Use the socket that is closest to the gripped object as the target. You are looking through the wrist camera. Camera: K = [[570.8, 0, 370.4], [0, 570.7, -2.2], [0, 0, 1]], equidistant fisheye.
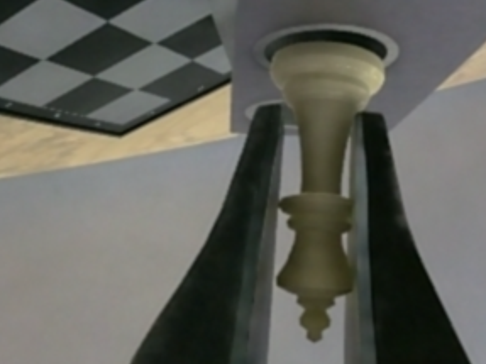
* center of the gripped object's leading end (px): x=327, y=64
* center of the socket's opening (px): x=325, y=54
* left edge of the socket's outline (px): x=264, y=55
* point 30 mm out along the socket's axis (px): x=327, y=183
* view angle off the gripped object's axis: 67°
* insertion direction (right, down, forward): [-0.04, -0.89, 0.46]
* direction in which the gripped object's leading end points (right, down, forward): [0.02, -0.87, 0.49]
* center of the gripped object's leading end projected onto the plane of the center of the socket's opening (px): x=327, y=54

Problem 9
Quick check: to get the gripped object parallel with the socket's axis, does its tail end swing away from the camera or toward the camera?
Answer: away
